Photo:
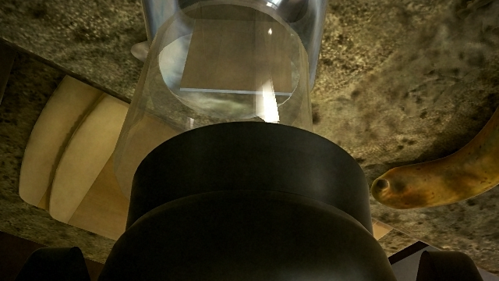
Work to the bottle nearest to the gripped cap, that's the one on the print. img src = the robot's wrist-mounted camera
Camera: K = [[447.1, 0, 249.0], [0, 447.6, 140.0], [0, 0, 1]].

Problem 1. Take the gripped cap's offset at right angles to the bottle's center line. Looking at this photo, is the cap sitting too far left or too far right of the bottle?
It's sitting too far right.

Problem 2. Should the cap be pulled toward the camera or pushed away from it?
pushed

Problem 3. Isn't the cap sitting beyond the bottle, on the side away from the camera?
No

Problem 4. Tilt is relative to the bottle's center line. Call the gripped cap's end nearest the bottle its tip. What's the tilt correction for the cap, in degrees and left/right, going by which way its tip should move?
2° right

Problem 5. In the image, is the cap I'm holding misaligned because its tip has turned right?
No
